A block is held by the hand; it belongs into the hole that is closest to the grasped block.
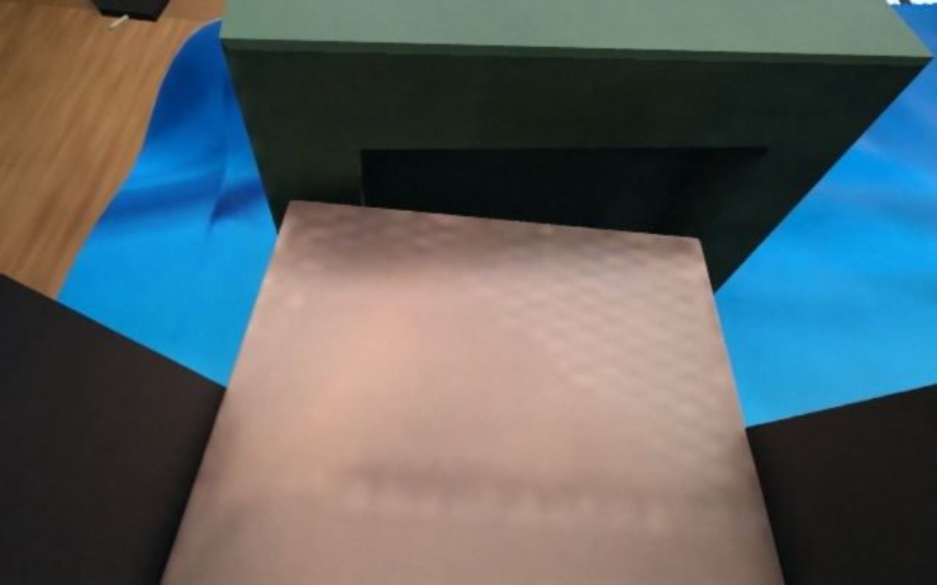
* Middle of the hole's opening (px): [530, 271]
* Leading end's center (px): [476, 328]
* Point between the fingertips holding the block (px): [466, 458]
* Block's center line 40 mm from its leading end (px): [463, 569]
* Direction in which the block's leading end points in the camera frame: [0.06, -0.81, 0.58]
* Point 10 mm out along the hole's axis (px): [540, 319]
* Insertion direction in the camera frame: [-0.12, -0.85, 0.51]
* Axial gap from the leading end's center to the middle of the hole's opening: 7.6 mm
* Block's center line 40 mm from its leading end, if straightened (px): [510, 570]
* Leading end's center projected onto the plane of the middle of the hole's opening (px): [471, 293]

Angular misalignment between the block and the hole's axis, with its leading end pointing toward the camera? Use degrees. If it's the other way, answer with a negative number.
-6

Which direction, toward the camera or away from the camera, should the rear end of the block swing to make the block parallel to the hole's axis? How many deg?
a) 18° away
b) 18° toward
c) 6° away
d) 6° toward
c

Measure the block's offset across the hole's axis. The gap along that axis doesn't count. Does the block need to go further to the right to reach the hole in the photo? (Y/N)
Y

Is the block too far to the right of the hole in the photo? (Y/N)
N

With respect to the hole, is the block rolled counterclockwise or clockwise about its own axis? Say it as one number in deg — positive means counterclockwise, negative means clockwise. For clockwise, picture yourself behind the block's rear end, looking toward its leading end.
+1

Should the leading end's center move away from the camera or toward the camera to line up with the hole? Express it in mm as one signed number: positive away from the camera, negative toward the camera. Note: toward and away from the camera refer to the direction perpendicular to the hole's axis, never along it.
-4.1

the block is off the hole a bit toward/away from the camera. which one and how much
away, 4.1 mm
